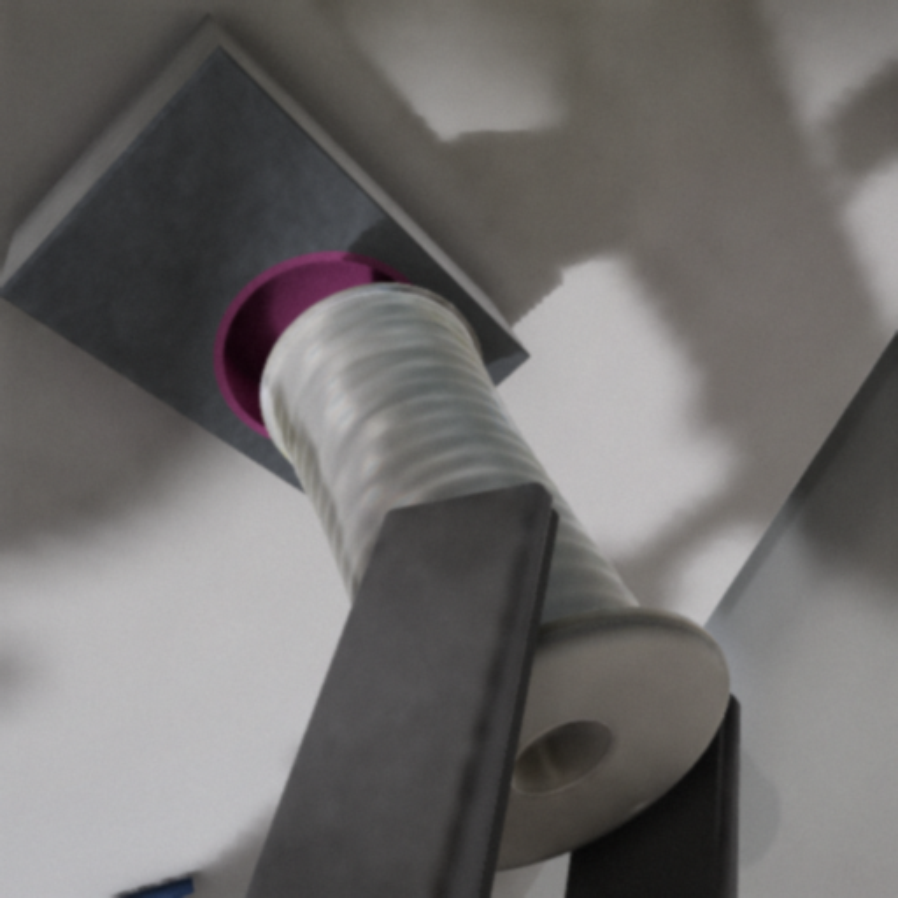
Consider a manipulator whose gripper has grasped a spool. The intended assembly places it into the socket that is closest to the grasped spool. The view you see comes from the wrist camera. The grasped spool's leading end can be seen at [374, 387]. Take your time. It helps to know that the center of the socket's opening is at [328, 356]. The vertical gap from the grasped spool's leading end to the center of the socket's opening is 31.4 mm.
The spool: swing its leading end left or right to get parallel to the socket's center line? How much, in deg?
3 degrees right
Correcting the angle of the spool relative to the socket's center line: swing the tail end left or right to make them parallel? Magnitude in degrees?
3 degrees left
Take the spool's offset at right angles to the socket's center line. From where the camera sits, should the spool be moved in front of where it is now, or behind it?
behind
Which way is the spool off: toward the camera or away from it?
Toward the camera, 7 mm.
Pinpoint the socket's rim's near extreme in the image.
[293, 267]
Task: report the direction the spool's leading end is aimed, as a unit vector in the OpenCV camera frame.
[-0.32, -0.55, 0.77]
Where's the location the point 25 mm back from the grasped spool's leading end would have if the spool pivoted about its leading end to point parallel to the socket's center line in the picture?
[399, 449]
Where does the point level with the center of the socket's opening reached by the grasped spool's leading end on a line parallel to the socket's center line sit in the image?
[349, 325]
